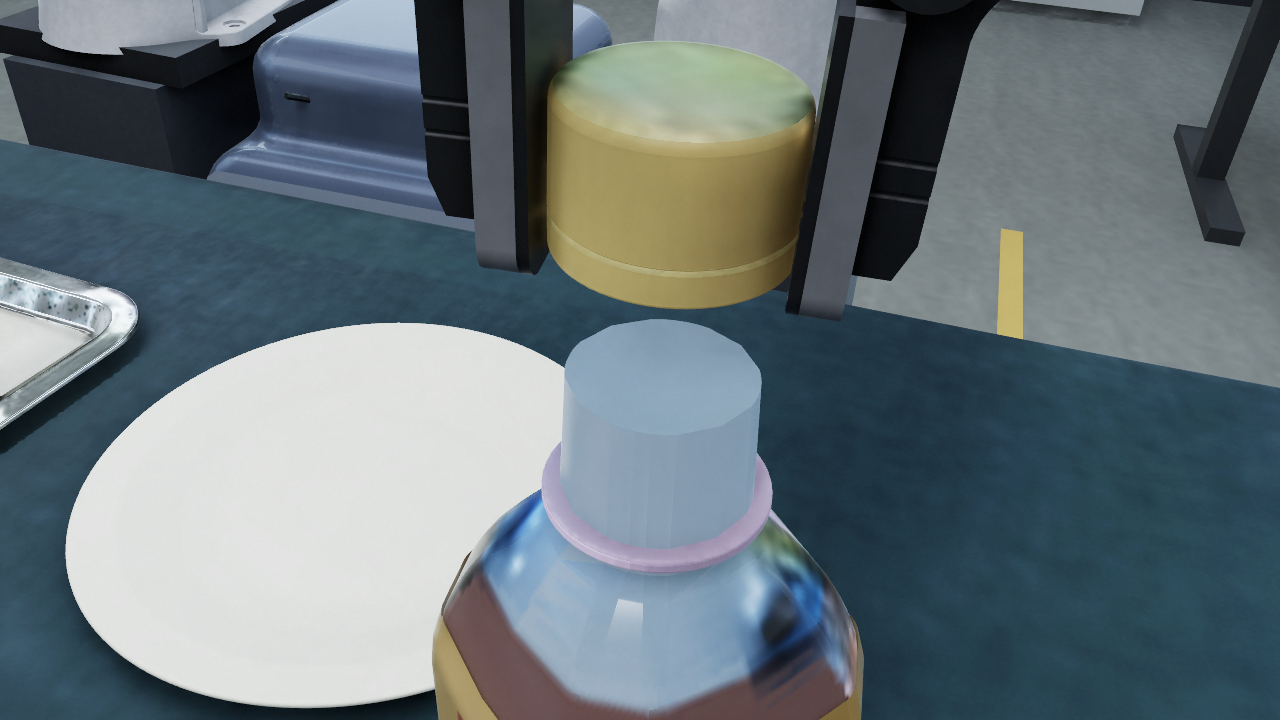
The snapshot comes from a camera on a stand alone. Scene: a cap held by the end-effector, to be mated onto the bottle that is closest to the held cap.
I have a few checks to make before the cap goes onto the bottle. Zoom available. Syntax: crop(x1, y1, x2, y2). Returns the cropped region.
crop(410, 0, 1030, 620)
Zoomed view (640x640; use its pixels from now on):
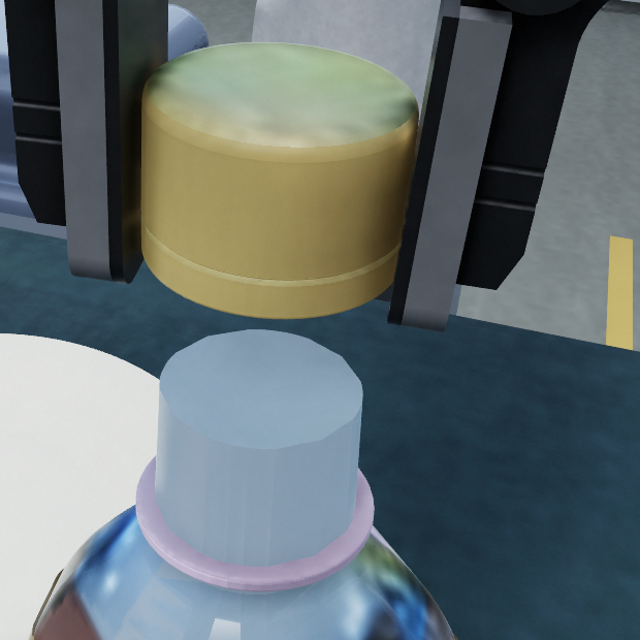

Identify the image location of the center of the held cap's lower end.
[270, 249]

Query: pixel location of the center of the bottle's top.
[261, 384]

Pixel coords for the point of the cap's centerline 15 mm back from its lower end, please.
[279, 137]

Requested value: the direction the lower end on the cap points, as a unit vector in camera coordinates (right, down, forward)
[-0.05, 0.81, 0.59]

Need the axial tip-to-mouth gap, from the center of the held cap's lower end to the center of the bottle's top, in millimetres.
19.2

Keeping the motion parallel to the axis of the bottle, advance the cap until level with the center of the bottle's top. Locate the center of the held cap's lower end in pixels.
[262, 375]

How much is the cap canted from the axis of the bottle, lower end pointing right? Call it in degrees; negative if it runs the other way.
0

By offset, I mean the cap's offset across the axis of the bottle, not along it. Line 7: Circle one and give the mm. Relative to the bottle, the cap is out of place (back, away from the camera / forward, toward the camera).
Back, away from the camera, 2.1 mm

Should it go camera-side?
Yes.
